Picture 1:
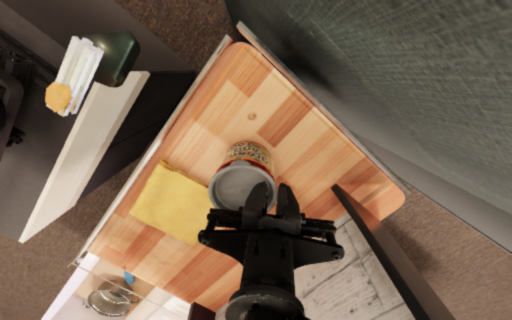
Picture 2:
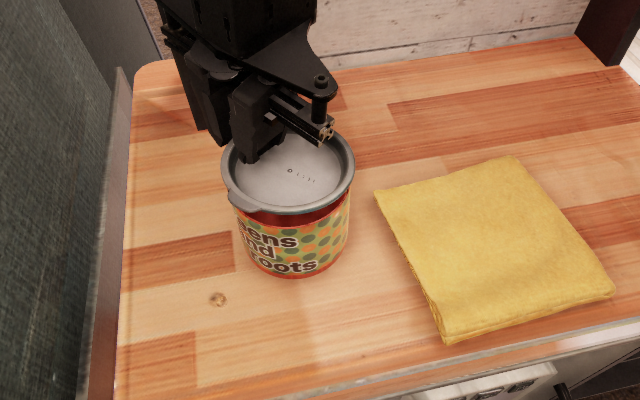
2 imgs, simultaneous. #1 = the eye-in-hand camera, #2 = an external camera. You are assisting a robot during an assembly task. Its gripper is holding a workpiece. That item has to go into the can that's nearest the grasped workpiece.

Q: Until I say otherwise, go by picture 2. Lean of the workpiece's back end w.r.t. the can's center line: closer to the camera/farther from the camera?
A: farther

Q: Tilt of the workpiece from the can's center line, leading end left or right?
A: left

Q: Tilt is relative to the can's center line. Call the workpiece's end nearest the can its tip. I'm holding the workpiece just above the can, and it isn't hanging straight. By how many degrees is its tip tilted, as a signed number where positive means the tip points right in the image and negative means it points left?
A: -3°
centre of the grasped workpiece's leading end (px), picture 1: (243, 190)
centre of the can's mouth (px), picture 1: (243, 187)
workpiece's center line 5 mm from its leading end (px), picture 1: (242, 193)
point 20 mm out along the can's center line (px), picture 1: (242, 198)
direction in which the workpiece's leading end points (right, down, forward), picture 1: [0.03, -0.48, 0.87]
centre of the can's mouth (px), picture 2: (289, 176)
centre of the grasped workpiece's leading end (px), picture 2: (288, 169)
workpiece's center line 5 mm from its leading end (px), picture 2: (288, 162)
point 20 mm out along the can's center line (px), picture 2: (286, 150)
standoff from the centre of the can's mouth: 5.5 mm
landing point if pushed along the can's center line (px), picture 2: (289, 176)
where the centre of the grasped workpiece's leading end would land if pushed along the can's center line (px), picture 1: (243, 187)

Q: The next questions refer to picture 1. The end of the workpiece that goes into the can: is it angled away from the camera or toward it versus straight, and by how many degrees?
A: Toward the camera, 5°

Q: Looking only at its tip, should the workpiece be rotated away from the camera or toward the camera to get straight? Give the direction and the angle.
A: Away from the camera, 5°
